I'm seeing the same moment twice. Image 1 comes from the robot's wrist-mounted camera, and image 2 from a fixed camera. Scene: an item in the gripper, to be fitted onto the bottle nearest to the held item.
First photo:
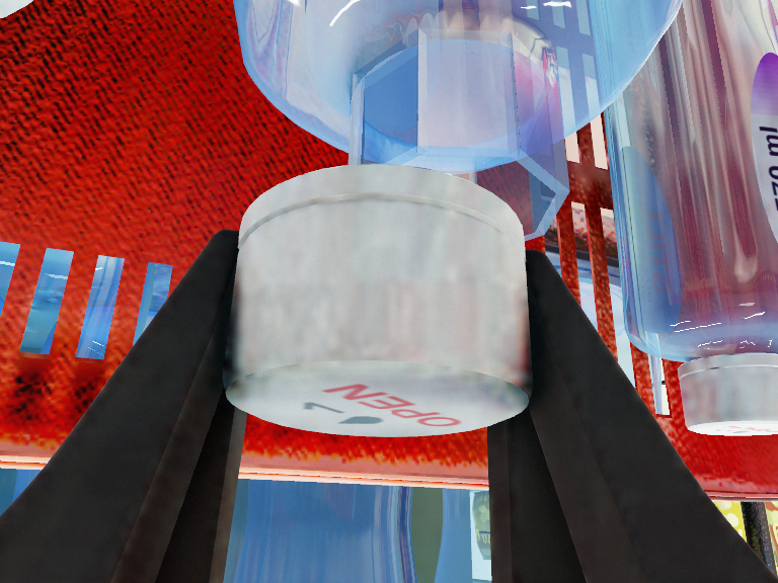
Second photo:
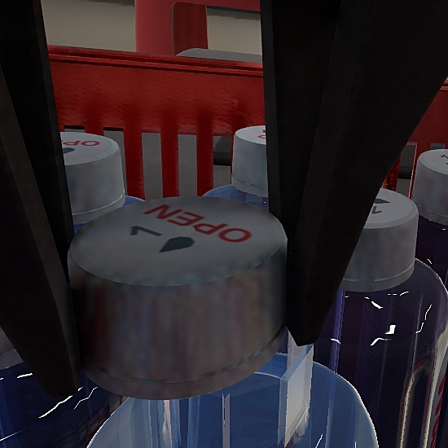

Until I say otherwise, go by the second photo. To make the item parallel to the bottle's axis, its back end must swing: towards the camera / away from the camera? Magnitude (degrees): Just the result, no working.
Towards, 1°
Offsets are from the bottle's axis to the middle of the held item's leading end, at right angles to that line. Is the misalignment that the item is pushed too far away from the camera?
No
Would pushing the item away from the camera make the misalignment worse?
No
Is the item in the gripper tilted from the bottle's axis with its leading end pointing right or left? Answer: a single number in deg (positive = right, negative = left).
0
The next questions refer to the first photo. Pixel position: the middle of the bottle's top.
(452, 210)
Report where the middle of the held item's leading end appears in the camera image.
(382, 244)
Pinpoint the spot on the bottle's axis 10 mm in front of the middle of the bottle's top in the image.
(455, 287)
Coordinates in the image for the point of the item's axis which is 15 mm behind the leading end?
(378, 368)
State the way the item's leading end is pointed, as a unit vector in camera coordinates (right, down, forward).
[0.02, -0.91, 0.41]
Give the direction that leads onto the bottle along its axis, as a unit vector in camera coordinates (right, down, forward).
[0.02, -0.92, 0.39]
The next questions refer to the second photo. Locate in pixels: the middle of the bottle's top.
(238, 342)
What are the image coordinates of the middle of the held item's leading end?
(189, 332)
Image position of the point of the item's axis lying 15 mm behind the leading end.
(185, 255)
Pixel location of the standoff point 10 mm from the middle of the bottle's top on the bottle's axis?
(239, 296)
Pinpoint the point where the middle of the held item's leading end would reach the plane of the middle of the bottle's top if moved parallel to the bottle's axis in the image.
(190, 354)
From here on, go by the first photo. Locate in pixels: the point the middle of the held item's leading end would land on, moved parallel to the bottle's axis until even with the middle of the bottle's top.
(383, 209)
